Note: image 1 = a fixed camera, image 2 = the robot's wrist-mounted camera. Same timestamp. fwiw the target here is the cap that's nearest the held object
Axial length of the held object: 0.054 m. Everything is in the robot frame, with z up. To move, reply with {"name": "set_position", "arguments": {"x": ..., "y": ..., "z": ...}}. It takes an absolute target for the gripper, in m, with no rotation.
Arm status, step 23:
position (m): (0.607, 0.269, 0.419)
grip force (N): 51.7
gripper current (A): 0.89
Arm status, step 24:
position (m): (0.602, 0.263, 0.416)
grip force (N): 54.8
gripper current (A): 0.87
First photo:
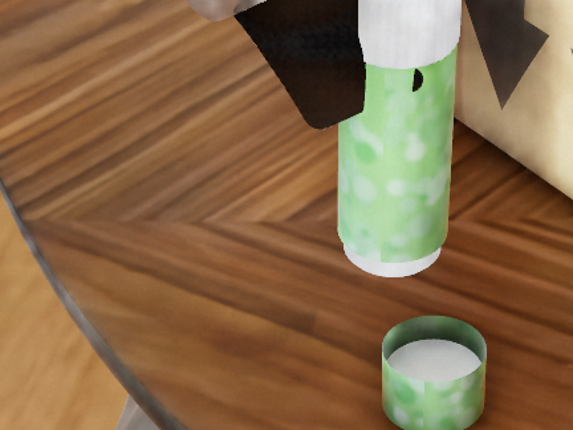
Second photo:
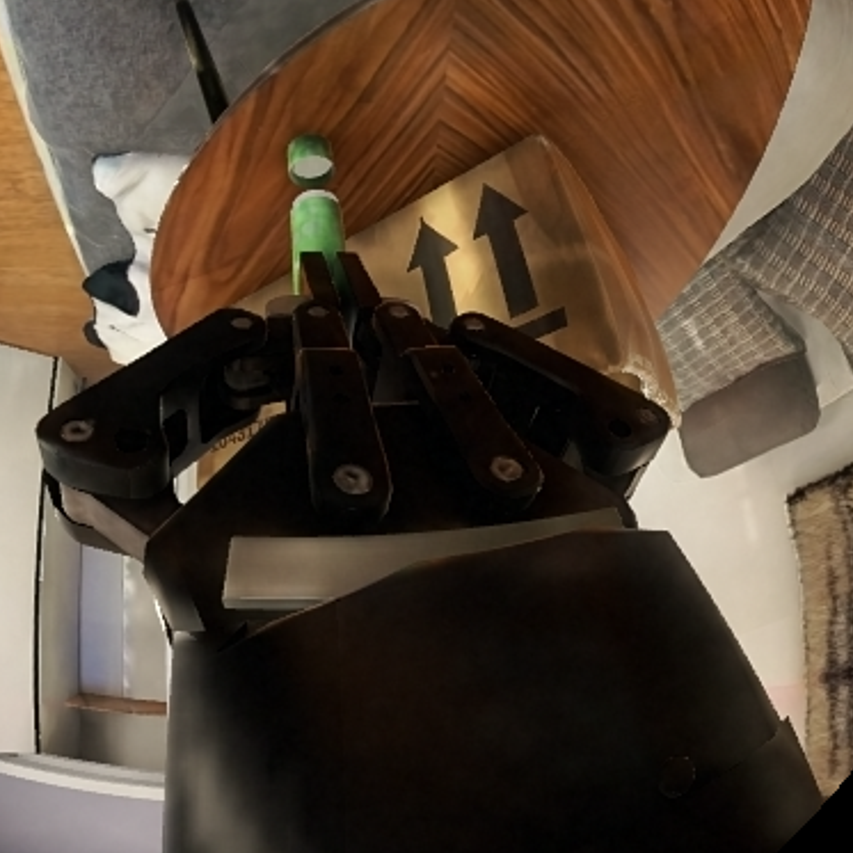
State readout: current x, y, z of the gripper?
(0.602, 0.263, 0.416)
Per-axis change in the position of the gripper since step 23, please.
(-0.005, -0.006, -0.003)
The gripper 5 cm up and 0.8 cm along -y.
{"name": "set_position", "arguments": {"x": 0.602, "y": 0.255, "z": 0.466}}
